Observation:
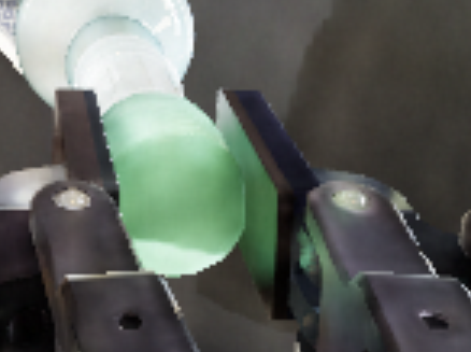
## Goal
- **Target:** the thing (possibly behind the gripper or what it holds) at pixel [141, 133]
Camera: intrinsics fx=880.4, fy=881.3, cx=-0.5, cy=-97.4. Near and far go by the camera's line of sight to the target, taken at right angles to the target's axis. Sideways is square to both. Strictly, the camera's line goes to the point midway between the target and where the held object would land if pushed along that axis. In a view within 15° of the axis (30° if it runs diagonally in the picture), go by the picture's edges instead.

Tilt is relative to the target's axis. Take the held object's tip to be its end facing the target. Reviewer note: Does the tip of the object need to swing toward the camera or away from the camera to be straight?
The tip needs to swing 3° toward the camera.
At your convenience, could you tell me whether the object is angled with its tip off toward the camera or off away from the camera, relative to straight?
Away
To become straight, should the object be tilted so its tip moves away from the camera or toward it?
It should be tilted so its tip moves toward the camera.
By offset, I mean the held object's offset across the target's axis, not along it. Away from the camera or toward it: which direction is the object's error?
Toward the camera.
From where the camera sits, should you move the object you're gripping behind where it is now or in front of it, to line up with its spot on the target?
Behind
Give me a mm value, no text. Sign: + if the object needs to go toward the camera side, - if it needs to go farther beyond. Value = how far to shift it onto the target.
-2
